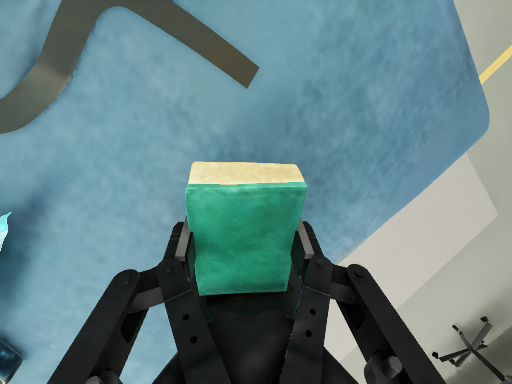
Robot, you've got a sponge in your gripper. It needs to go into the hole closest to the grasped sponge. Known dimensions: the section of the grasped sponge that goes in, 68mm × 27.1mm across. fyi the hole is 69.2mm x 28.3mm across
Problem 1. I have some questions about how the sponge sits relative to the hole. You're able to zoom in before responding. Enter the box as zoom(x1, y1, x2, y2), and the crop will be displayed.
zoom(130, 130, 350, 350)
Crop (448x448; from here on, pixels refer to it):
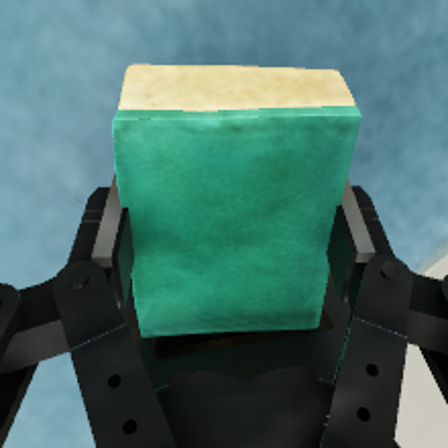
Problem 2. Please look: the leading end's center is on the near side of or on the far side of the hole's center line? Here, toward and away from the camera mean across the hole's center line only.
Far side
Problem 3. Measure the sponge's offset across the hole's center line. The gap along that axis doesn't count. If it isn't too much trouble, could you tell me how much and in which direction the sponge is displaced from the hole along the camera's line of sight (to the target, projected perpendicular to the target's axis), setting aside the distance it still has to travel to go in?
2.5 mm away from the camera
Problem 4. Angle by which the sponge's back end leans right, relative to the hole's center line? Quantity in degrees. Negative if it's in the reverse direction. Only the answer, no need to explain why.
0
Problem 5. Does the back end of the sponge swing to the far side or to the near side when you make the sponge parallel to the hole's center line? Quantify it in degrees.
Far side, 13 degrees
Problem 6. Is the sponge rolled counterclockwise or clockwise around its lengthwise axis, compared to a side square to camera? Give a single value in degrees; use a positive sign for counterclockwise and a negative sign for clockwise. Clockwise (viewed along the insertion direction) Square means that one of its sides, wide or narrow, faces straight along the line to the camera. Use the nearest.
+4
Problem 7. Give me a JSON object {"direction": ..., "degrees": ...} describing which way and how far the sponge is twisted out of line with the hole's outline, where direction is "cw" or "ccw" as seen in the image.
{"direction": "cw", "degrees": 9}
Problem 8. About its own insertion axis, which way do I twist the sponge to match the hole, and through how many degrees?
Counterclockwise, through 9 degrees.
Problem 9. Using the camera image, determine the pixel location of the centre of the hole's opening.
(240, 315)
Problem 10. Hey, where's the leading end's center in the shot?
(229, 304)
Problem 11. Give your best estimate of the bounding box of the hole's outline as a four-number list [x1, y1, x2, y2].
[150, 280, 334, 359]
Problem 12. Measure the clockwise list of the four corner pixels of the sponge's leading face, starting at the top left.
(147, 280), (306, 274), (317, 331), (139, 340)
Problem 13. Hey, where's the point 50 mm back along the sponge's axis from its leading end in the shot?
(231, 216)
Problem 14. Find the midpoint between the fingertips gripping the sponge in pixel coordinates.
(231, 192)
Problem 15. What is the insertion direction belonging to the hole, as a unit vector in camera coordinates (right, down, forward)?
[-0.04, 0.93, 0.37]
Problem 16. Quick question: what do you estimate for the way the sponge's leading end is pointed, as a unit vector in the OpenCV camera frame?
[-0.05, 0.82, 0.57]
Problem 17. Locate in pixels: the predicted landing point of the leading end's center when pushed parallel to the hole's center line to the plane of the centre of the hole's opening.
(228, 310)
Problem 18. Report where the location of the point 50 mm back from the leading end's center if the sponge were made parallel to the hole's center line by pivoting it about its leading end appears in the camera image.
(231, 196)
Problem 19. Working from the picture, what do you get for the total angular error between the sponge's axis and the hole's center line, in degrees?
13 degrees
